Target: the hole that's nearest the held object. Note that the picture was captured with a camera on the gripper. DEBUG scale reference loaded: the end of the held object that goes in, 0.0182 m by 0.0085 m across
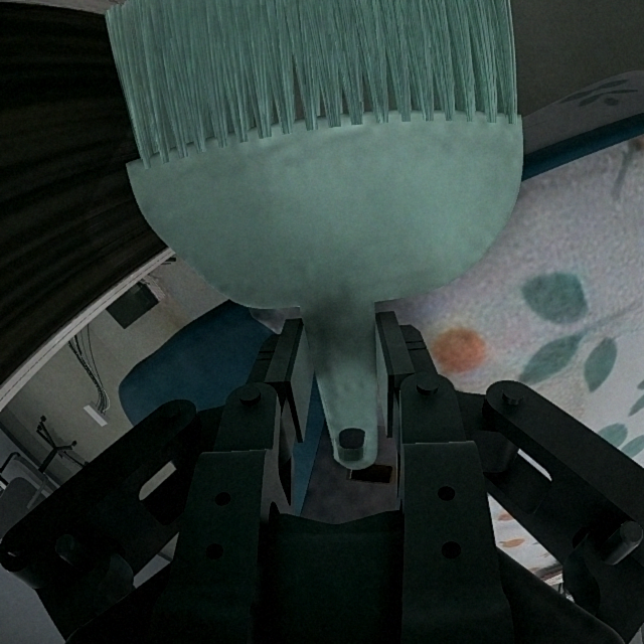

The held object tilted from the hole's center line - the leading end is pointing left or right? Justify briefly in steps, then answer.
Leading end at [357, 463]
50 mm back along its center line: [348, 376]
If it were straight, that would be at [366, 385]
The difference has a component of 18.9 px left
At about 2.88 px/mm, that's 18.9 / 2.88 = 6.6 mm
Its rear end leans asin(6.6 / 50) = 8° that way, so its leading end points right
Final answer: Right
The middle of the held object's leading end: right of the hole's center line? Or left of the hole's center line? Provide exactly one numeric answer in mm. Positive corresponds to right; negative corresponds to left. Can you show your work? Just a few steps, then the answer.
Leading end at [357, 463], hole at [371, 472]
Gap along the axis ≈ 8.2 mm
Pushed straight in, it lands at [356, 472]
Its miss has a component of 15.0 px left
Scale that way ≈ 2.14 px/mm
Offset = 15.0 / 2.14 = 7.0 mm
Final answer: -7.0
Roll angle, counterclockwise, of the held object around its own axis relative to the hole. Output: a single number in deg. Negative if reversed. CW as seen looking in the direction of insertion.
7
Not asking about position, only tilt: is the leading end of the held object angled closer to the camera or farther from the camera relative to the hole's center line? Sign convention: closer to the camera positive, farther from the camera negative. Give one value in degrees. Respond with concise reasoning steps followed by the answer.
Leading end at [357, 463]
50 mm back along its center line: [348, 376]
If it were straight, that would be at [366, 385]
The difference has a component of 7.5 px farther from the camera
At about 1.98 px/mm, that's 7.5 / 1.98 = 3.8 mm
Its rear end leans asin(3.8 / 50) = 4° that way, so its leading end points closer to the camera
Final answer: 4
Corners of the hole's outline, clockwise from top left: [352, 461], [393, 466], [392, 483], [349, 479]
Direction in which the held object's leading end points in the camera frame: [0.13, 0.88, 0.46]
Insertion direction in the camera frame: [0.02, 0.84, 0.55]
